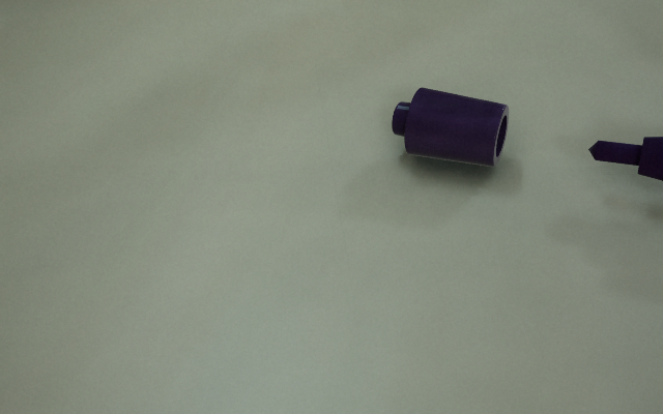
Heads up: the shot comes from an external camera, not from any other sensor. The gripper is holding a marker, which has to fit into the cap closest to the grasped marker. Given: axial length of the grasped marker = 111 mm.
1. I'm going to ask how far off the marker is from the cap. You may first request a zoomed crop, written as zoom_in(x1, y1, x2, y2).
zoom_in(433, 10, 663, 240)
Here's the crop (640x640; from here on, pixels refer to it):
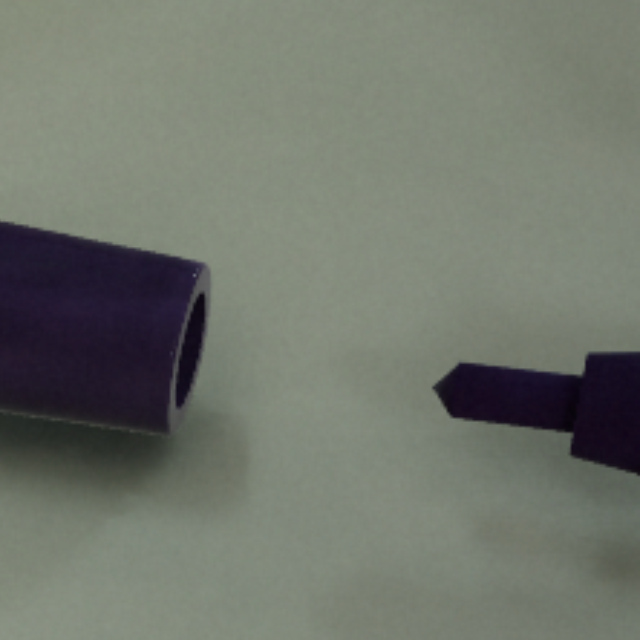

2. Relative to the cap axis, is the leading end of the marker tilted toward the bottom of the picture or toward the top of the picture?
Down

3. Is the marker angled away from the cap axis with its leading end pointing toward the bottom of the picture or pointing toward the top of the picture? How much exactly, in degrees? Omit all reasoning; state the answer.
3 degrees down

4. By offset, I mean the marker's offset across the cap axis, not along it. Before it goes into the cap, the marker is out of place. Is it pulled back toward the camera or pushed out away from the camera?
Pulled back

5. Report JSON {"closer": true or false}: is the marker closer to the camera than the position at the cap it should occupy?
{"closer": true}

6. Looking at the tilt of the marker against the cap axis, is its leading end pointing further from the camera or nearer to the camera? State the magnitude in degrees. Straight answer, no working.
2 degrees further
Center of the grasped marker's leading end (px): [432, 387]
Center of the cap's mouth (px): [190, 350]
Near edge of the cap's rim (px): [181, 349]
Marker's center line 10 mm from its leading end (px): [553, 401]
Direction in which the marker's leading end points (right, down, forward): [-0.90, -0.16, 0.40]

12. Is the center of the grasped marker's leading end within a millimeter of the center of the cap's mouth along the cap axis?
No
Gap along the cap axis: 22 mm
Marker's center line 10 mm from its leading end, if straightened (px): [551, 407]
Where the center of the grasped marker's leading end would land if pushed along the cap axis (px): [187, 344]
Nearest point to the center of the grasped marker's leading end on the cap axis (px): [432, 393]
